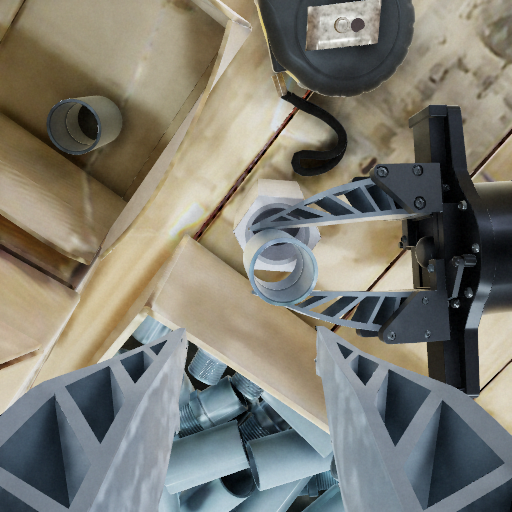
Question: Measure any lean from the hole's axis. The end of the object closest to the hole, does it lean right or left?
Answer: It leans left.
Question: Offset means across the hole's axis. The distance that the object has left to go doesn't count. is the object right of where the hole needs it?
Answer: no
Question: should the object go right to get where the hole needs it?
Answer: yes
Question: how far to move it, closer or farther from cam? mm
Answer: closer, 1.4 mm
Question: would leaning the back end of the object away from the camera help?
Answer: yes
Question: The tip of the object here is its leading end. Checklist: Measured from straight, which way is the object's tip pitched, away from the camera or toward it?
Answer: The tip is pitched 10.2° away from the camera.
